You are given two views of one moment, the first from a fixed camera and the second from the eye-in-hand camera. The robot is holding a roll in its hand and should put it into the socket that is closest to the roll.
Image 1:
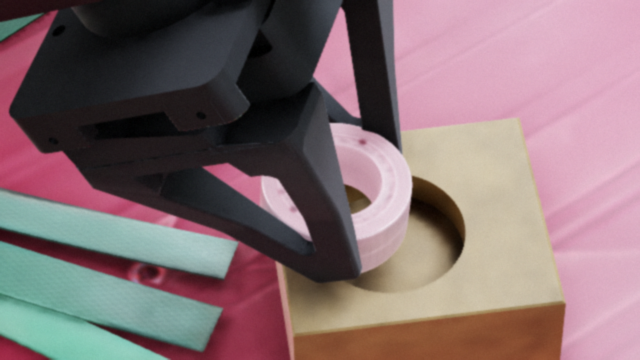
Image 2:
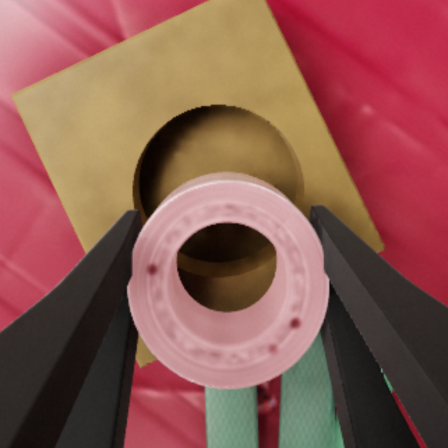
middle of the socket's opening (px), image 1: [389, 231]
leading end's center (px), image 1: [333, 217]
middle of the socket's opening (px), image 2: [218, 191]
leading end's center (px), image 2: [226, 259]
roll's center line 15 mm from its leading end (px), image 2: [227, 280]
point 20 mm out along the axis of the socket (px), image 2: [220, 212]
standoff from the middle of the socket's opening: 2.9 mm
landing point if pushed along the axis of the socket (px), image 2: [226, 255]
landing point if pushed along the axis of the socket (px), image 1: [333, 223]
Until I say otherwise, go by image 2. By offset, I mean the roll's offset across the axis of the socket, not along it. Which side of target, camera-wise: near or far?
Far.
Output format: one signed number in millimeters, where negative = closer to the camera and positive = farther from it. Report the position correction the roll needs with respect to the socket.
-15.8
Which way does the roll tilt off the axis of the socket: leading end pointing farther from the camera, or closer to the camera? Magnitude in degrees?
farther, 4.2°
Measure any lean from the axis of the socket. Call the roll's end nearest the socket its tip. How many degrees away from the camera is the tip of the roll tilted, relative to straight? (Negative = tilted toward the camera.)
4.2°
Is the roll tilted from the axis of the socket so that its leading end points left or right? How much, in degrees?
right, 0.6°
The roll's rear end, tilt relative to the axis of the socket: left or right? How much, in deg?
left, 0.6°
